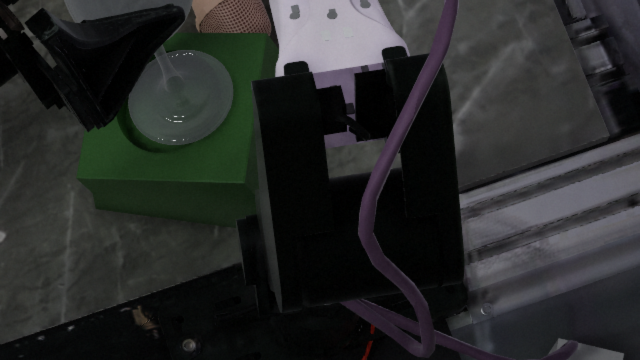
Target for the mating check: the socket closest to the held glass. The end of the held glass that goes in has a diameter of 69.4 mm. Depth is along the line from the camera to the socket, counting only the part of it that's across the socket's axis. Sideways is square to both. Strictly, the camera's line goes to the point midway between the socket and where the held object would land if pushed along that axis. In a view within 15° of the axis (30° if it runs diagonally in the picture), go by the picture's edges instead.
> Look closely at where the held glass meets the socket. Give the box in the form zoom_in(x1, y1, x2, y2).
zoom_in(30, 0, 290, 260)
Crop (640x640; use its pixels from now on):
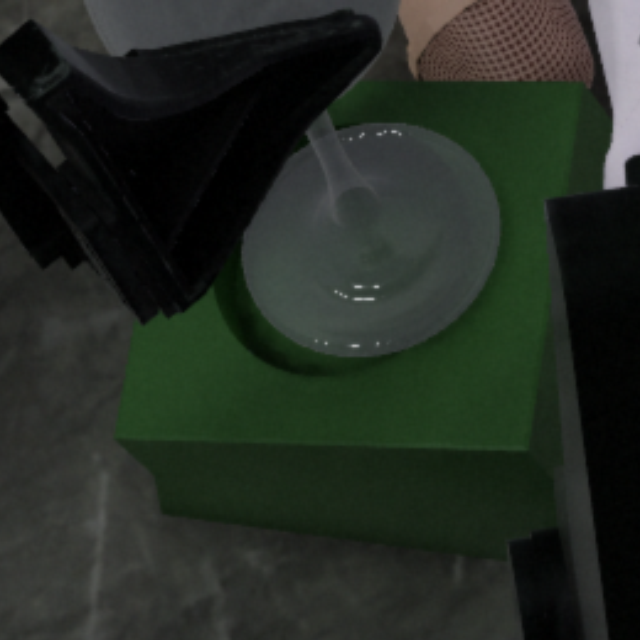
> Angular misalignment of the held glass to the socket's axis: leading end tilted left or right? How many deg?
Left, 8.5°
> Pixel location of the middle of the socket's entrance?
(339, 249)
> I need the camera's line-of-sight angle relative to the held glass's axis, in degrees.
32.0°
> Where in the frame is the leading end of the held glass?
(372, 243)
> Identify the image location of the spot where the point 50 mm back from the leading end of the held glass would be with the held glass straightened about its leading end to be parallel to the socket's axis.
(307, 168)
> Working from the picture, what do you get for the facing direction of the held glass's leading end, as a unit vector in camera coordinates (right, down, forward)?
[0.17, 0.45, 0.88]
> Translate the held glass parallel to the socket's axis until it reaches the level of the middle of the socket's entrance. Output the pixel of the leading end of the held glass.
(383, 255)
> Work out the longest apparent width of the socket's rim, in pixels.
274 px
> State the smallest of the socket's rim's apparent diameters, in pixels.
235 px
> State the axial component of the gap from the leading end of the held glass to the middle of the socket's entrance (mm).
8.2 mm
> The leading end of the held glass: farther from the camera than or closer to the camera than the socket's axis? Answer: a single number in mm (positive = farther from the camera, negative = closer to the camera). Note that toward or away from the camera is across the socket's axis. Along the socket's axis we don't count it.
-10.1
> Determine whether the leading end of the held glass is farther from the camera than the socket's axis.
No
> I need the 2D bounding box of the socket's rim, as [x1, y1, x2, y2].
[212, 123, 468, 376]
